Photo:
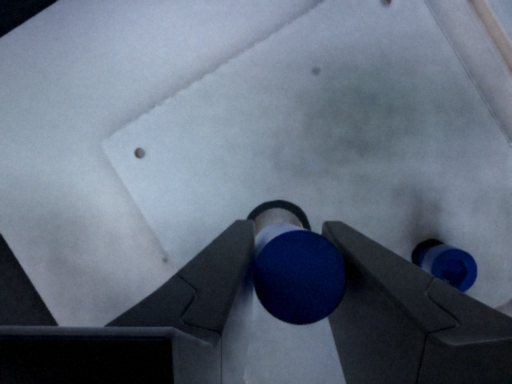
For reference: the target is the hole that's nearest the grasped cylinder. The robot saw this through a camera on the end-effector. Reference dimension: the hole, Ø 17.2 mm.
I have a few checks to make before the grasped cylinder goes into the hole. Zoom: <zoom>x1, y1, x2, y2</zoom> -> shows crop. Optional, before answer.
<zoom>140, 170, 350, 380</zoom>
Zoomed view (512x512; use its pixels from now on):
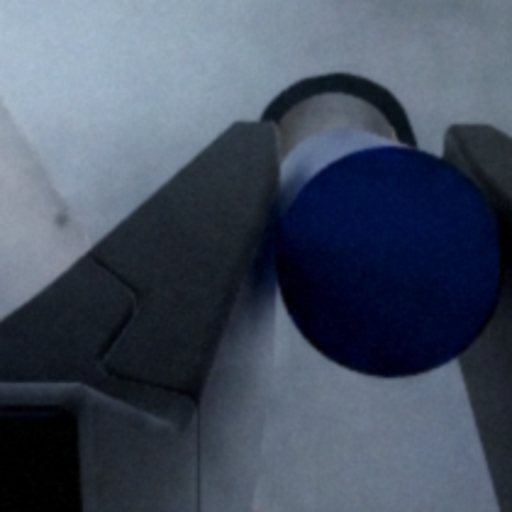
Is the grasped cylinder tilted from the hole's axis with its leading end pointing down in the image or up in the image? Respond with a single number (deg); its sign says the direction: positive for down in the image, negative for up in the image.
5
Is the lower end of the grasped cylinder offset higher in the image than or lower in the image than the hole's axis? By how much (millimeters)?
1.8 mm lower
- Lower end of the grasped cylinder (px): [344, 199]
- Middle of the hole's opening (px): [333, 158]
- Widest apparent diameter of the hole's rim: 132 px
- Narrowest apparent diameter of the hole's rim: 129 px
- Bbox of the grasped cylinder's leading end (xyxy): [272, 127, 415, 270]
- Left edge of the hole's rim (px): [267, 158]
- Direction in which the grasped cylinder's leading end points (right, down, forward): [-0.01, 0.04, 1.00]
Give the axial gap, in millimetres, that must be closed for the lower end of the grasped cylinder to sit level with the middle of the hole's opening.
Can't tell exactly from nearly end-on: roughly 17 to 33 mm. A side view would settle it.
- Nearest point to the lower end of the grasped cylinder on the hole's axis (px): [336, 183]
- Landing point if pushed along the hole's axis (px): [340, 172]
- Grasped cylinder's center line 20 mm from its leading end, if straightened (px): [349, 235]
